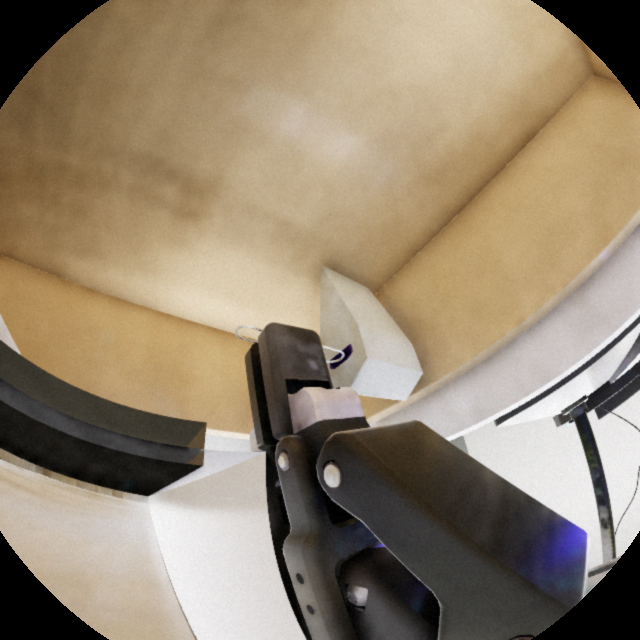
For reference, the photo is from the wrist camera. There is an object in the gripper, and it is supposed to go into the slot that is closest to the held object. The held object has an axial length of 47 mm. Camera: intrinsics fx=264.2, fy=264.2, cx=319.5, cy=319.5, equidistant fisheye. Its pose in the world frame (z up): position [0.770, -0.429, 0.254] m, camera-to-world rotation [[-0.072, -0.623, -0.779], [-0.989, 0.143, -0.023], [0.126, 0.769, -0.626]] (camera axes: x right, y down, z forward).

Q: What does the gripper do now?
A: Move the object 4.5 mm away from the camera. Then push it straight in.

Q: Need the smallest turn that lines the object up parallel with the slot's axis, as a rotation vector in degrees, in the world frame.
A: [1, -1, 0]

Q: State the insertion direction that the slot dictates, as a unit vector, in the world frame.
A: [-0.64, -0.77, 0.00]

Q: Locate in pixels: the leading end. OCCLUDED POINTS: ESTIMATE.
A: (342, 358)

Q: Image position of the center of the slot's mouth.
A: (340, 357)

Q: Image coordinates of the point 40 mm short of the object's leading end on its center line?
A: (254, 333)

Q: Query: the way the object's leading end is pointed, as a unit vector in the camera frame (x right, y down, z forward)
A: [0.81, 0.30, 0.51]

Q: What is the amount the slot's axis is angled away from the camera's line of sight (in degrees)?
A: 52.3°

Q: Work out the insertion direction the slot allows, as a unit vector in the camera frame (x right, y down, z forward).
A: [0.81, 0.29, 0.51]

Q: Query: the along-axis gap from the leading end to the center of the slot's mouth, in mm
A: 2.7 mm

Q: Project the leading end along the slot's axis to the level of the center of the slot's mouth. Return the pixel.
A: (346, 360)

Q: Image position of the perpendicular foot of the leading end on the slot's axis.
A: (336, 356)

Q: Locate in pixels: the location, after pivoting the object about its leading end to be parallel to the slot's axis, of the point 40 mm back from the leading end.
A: (254, 334)
